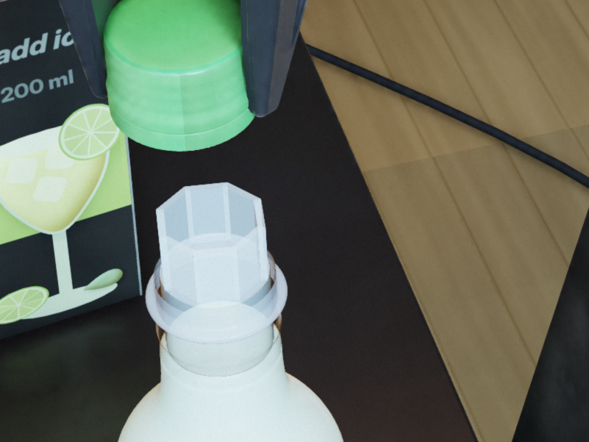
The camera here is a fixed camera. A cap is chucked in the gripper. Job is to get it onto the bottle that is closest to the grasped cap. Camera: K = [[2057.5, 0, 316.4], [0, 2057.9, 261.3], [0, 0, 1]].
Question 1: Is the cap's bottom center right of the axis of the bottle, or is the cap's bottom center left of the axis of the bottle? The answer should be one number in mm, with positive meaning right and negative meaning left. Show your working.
Bottom at (184, 101), bottle at (210, 218)
Gap along the axis ≈ 29.3 mm
Pushed straight on, it lands at (196, 230)
Its miss has a component of 14.9 px left
Scale that way ≈ 5.56 px/mm
Offset = 14.9 / 5.56 = 2.7 mm
So: -2.7
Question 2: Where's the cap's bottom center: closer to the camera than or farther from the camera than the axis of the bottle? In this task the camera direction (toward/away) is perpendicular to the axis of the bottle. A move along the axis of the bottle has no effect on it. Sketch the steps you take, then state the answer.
Bottom at (184, 101), bottle at (210, 218)
Gap along the axis ≈ 29.3 mm
Pushed straight on, it lands at (196, 230)
Its miss has a component of 10.5 px closer to the camera
Scale that way ≈ 3.66 px/mm
Offset = 10.5 / 3.66 = 2.9 mm
So: closer
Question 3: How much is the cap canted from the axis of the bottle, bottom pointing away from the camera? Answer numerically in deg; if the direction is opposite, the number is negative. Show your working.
If it were straight, the cap would be seen about 52° from end-on
It's seen about 49° from end-on
Its tail end leans 52 - 49 = 3° closer to the camera, so its bottom points farther from the camera
So: 3
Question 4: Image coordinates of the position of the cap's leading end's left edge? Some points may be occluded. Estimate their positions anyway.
(109, 107)
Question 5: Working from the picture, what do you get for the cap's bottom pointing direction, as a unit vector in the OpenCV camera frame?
[0.02, 0.70, 0.71]
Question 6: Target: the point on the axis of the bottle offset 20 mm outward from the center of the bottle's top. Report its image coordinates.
(203, 131)
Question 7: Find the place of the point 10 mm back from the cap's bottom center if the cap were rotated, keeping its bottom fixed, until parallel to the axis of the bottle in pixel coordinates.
(180, 53)
